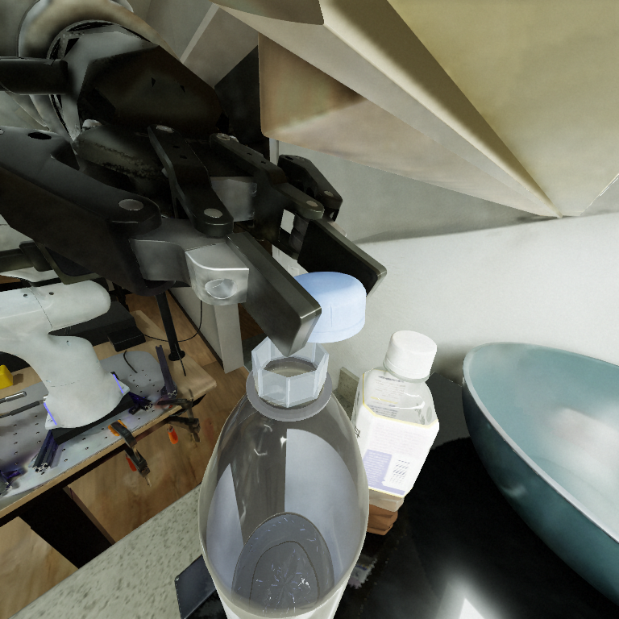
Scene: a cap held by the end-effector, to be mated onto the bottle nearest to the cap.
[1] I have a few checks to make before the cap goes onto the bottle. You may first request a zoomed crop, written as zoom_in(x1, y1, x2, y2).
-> zoom_in(200, 210, 430, 440)
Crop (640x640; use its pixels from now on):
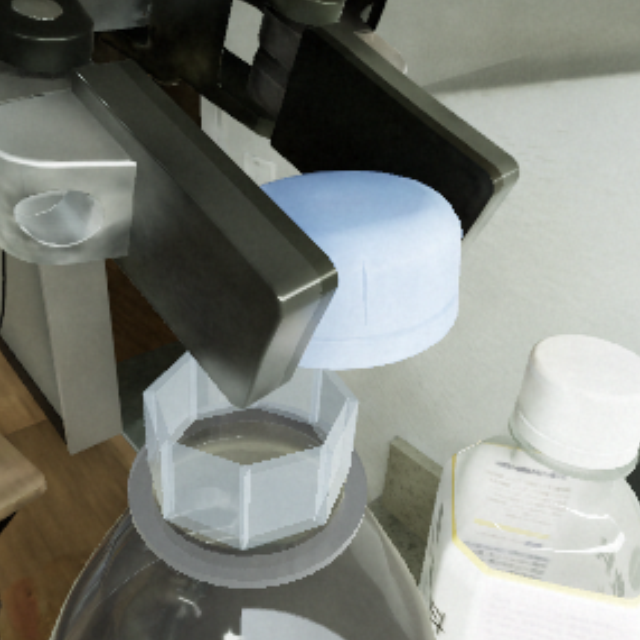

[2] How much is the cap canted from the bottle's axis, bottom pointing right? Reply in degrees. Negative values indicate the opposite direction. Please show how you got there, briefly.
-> Bottom at [337, 302]
10 mm back along its center line: [335, 235]
If it were straight, that would be at [343, 235]
The difference has a component of 8.7 px left
At about 7.67 px/mm, that's 8.7 / 7.67 = 1.1 mm
Its top leans asin(1.1 / 10) = 6° that way, so its bottom points right
Final answer: 6

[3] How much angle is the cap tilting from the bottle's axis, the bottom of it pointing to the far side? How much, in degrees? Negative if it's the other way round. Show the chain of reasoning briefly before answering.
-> If it were straight, the cap would be seen about 62° from end-on
It's seen about 61° from end-on
Its top leans 62 - 61 = 1° to the near side, so its bottom points to the far side
Final answer: 1

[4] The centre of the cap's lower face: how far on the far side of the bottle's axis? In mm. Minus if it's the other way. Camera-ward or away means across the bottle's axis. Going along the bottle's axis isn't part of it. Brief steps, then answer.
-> Bottom at [337, 302], bottle at [252, 396]
Gap along the axis ≈ 7.9 mm
Pushed straight on, it lands at [333, 351]
Its miss has a component of 49.0 px to the far side
Scale that way ≈ 4.31 px/mm
Offset = 49.0 / 4.31 = 11.4 mm
Final answer: 11.4
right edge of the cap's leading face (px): [456, 297]
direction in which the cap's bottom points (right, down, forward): [0.06, 0.90, 0.44]
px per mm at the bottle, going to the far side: 5.0
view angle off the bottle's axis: 53°
